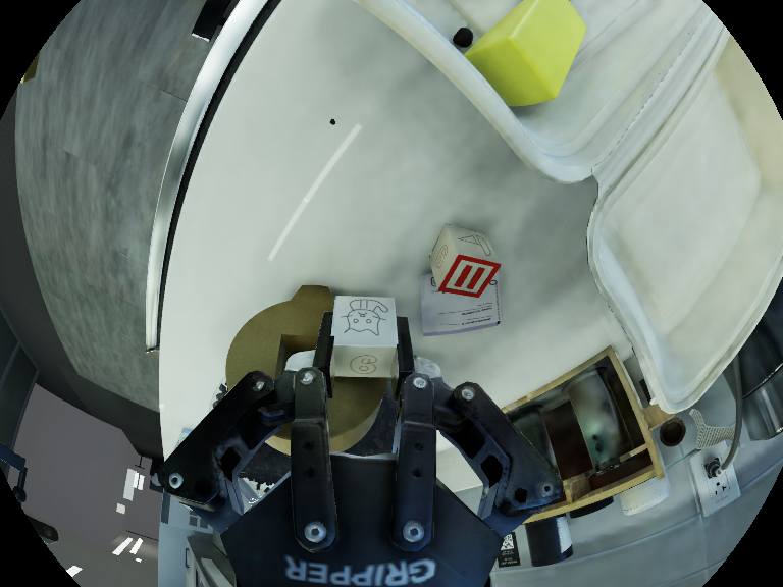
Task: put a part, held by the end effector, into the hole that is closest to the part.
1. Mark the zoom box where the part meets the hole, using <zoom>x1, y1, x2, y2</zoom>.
<zoom>230, 230, 480, 480</zoom>
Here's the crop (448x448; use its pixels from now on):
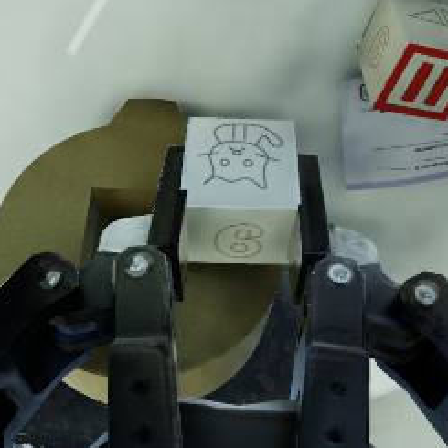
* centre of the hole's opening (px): (135, 232)
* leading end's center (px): (237, 220)
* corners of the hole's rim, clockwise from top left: (92, 186), (189, 192), (186, 281), (77, 275)
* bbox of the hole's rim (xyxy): [77, 186, 189, 281]
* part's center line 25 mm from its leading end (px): (239, 170)
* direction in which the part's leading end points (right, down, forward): [-0.10, 0.69, 0.72]
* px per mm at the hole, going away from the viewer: 2.7
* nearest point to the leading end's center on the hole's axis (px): (133, 210)
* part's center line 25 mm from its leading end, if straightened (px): (245, 170)
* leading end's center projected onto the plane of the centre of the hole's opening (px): (234, 241)
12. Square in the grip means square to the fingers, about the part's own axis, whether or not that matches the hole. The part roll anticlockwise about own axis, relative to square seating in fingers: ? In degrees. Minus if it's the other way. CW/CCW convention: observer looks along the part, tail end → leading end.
0.9
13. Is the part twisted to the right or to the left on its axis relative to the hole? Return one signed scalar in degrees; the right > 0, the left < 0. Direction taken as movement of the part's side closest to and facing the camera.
-2.0
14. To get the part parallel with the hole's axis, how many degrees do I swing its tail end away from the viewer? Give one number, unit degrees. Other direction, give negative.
0.4
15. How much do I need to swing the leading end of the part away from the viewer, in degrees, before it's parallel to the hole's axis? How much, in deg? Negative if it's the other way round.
-0.4
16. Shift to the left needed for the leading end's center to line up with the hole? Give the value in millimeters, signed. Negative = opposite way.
31.8
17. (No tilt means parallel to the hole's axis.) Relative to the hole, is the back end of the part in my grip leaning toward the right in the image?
No
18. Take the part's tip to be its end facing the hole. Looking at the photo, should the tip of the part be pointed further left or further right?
It should be pointed further left.
